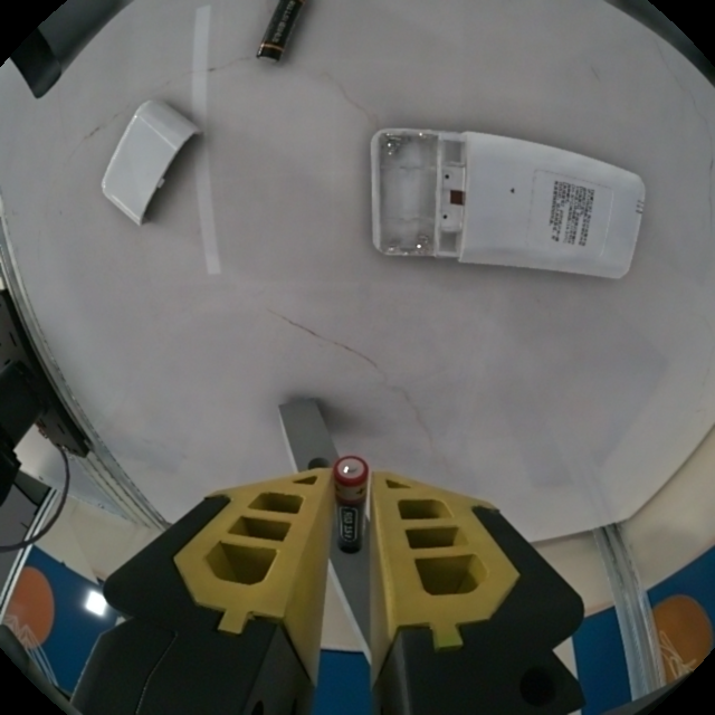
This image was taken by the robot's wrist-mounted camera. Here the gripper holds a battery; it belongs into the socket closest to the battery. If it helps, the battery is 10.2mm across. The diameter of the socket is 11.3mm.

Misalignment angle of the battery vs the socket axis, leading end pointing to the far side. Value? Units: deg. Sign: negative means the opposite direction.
-4
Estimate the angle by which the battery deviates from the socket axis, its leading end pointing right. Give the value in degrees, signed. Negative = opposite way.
1
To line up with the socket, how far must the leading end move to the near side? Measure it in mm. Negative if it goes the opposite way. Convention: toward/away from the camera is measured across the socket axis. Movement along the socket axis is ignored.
-1.5
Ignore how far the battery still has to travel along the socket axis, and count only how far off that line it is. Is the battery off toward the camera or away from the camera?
toward the camera
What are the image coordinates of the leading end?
[350, 535]
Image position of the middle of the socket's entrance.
[350, 542]
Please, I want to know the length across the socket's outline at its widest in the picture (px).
27 px
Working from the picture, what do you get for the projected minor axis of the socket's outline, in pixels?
24 px
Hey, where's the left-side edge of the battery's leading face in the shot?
[337, 535]
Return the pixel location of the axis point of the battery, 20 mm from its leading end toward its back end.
[350, 510]
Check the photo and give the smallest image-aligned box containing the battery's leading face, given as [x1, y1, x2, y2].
[337, 524, 364, 547]
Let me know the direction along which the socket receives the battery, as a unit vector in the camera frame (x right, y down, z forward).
[-0.04, 0.82, 0.58]
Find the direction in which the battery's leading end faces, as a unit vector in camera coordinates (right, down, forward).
[-0.02, 0.85, 0.52]
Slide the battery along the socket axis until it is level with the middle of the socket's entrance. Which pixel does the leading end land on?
[350, 545]
